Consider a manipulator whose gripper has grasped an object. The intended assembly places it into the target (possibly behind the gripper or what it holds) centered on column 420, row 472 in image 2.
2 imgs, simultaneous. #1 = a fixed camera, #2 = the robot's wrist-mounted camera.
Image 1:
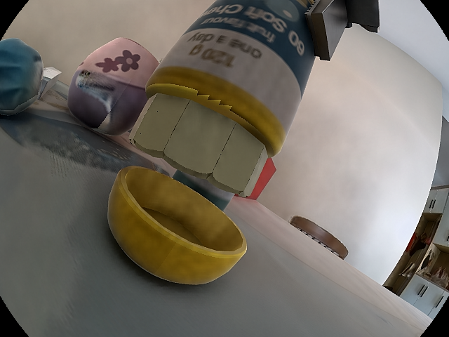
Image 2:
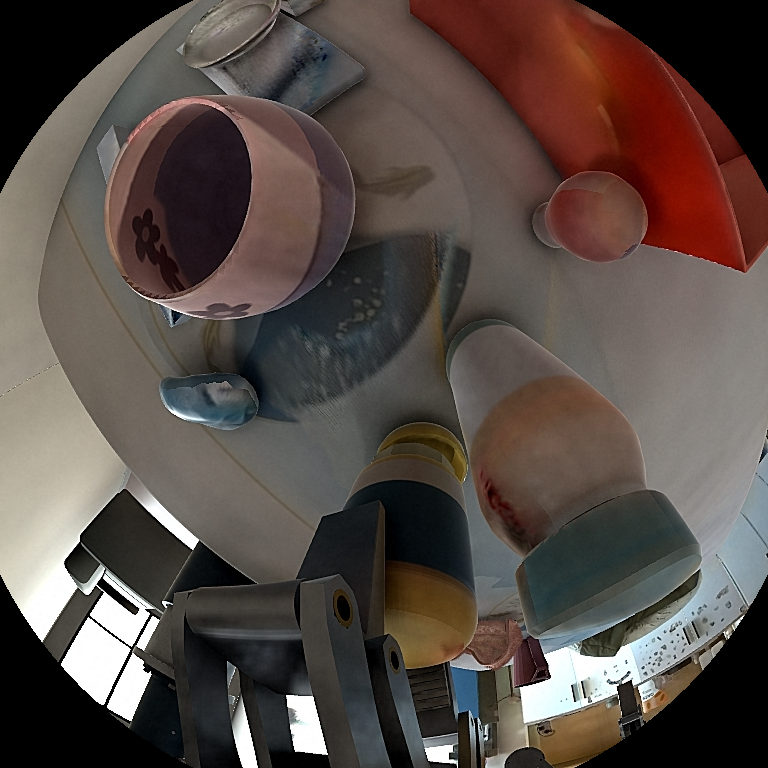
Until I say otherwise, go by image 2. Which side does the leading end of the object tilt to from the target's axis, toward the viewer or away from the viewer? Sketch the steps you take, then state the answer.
If it were straight, the object would be seen about 42° from end-on
It's seen about 34° from end-on
Its tail end leans 42 - 34 = 8° toward the viewer, so its leading end points away from the viewer
Final answer: Away
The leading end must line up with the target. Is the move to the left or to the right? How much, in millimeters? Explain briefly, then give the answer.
Leading end at [410, 480], target at [420, 472]
Gap along the axis ≈ 12.6 mm
Pushed straight in, it lands at [411, 467]
Its miss has a component of 9.8 px to the left
Scale that way ≈ 1.55 px/mm
Offset = 9.8 / 1.55 = 6.3 mm
Final answer: Right, 6.3 mm
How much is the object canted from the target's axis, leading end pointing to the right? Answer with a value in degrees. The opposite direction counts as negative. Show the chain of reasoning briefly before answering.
Leading end at [410, 480]
50 mm back along its center line: [402, 538]
If it were straight, that would be at [409, 547]
The difference has a component of 6.5 px to the left
At about 2.11 px/mm, that's 6.5 / 2.11 = 3.1 mm
Its tail end leans asin(3.1 / 50) = 4° that way, so its leading end points to the right
Final answer: 4
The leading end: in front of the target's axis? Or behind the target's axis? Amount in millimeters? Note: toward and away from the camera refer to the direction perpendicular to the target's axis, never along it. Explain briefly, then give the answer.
Image 2: leading end at [410, 480], target at [420, 472]
Image 1: leading end at [187, 169], target at [187, 204]
Let g be the gap along the axis, d the offset away from image 2's camera, and s the offset to the right in image 2
s ≈ -6.3 mm
In image 2 it looks 4.7 mm out along the axis: 0.65 g + 0.76 d + 0.02 s = 4.7
In image 1 it looks 12.1 mm out along the axis: 0.95 g - 0.27 d + 0.16 s = 12.1
Solving: g = 12.6 mm, d = -4.4 mm
Final answer: In front, 4.4 mm
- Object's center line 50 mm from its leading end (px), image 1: [238, 73]
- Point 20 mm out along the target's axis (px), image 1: [212, 164]
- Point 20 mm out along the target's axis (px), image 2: [421, 494]
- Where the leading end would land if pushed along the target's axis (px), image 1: [172, 194]
